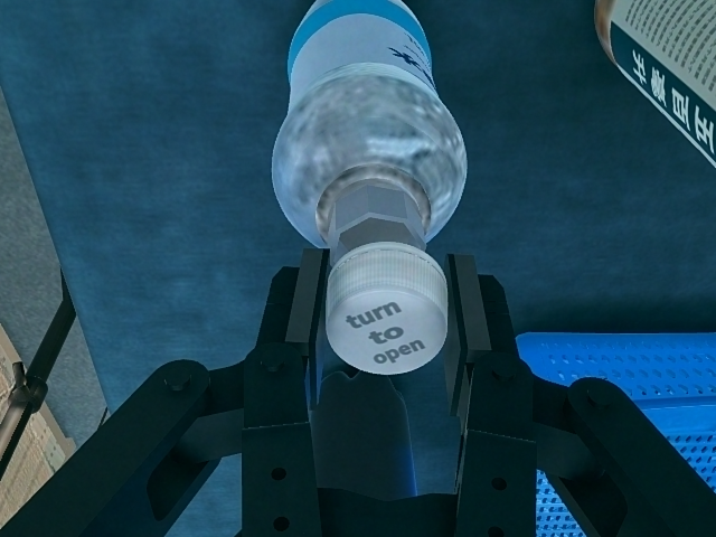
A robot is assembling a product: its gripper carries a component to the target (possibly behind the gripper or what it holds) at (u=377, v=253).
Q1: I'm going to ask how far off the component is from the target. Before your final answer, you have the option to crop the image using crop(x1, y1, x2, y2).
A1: crop(290, 150, 530, 390)
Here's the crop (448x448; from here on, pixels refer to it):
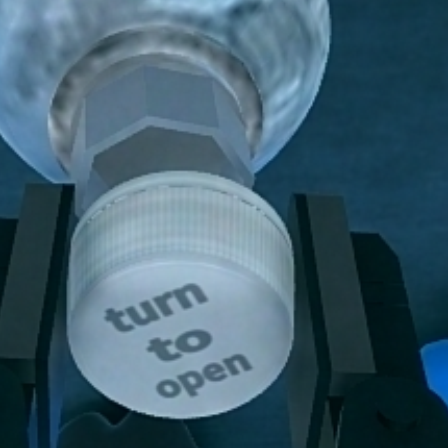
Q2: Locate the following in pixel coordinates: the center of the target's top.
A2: (163, 192)
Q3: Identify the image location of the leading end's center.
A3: (180, 261)
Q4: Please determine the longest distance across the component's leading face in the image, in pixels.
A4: 223
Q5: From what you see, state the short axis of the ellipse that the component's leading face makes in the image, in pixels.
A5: 174
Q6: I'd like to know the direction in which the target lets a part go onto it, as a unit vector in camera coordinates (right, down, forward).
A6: [-0.03, -0.59, 0.80]
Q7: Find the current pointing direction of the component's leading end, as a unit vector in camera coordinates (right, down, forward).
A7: [0.04, -0.60, 0.80]
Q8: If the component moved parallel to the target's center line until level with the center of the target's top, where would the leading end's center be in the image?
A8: (178, 240)
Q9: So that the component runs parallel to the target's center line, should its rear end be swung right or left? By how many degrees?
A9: 4.2 deg right
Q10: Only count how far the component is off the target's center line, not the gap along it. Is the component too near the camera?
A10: No
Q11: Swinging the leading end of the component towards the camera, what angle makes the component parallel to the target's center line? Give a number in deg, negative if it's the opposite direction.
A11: 0.0
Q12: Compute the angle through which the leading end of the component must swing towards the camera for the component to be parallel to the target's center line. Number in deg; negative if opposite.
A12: 0.0
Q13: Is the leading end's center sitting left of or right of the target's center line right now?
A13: Right
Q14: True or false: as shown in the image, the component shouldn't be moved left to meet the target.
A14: False
